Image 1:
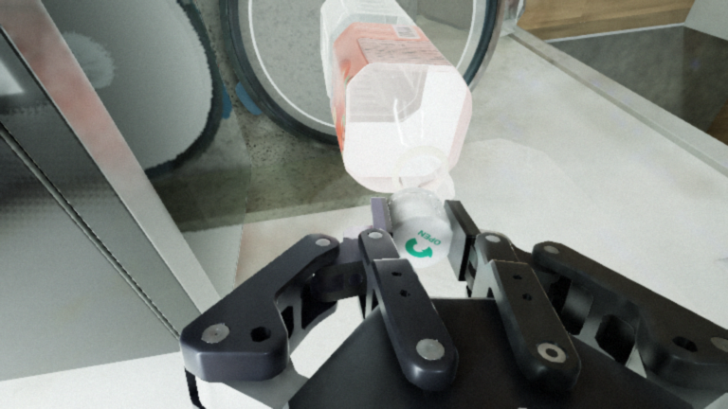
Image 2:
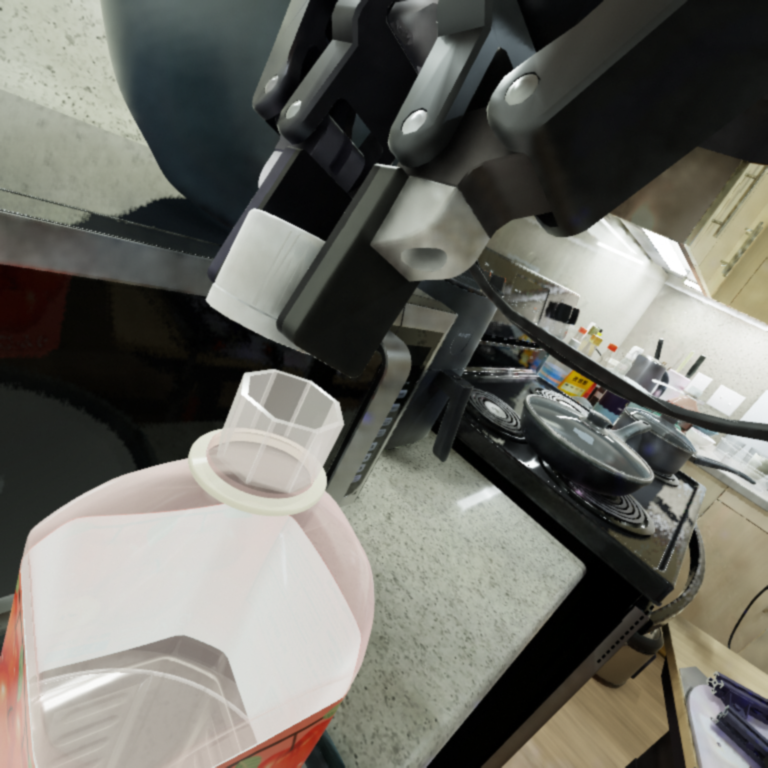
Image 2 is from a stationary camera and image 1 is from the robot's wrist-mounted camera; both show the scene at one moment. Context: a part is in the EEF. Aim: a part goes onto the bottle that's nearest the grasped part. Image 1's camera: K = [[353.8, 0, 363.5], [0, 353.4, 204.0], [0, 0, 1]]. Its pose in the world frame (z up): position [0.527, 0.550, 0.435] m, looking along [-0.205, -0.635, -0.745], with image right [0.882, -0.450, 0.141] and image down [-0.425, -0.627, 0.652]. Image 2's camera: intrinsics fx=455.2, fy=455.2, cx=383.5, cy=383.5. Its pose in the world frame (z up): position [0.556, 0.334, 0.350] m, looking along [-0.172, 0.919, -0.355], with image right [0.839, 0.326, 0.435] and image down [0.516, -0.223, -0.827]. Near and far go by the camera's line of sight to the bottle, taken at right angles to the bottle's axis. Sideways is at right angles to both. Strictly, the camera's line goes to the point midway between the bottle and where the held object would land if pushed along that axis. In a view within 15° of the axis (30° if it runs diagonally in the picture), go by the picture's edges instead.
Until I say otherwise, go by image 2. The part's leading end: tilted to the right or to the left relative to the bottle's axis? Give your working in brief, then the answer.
Leading end at [273, 332]
20 mm back along its center line: [310, 253]
If it were straight, that would be at [305, 252]
The difference has a component of 4.0 px to the right
At about 4.68 px/mm, that's 4.0 / 4.68 = 0.9 mm
Its back end leans asin(0.9 / 20) = 3° that way, so its leading end points to the left
=> left

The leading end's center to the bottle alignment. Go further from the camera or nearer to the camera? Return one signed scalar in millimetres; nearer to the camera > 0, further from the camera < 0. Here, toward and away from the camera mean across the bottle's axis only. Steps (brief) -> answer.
Image 2: leading end at [273, 332], bottle at [294, 398]
Image 1: leading end at [411, 214], bottle at [432, 195]
Let g be the gap along the axis, d the offset away from image 2's camera, and s the offset to the right in image 2
s ≈ -10.1 mm
In image 2 it looks 12.1 mm out along the axis: 0.89 g + 0.46 d + 0.02 s = 12.1
In image 1 it looks 4.4 mm out along the axis: 0.69 g - 0.65 d - 0.31 s = 4.4
Solving: g = 9.6 mm, d = 8.2 mm
=> +8.2

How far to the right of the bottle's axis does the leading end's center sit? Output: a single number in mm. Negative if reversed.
-10.1

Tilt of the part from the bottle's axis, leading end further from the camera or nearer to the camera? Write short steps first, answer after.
If it were straight, the part would be seen about 69° from end-on
It's seen about 81° from end-on
Its back end leans 81 - 69 = 12° further from the camera, so its leading end points nearer to the camera
=> nearer
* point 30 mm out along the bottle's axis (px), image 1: [451, 238]
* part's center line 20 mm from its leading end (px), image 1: [417, 239]
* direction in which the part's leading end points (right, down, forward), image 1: [-0.01, -0.53, 0.85]
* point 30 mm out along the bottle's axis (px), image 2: [348, 278]
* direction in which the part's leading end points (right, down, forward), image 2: [-0.46, 0.88, 0.16]
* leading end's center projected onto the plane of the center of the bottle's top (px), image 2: [259, 367]
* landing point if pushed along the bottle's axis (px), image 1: [407, 202]
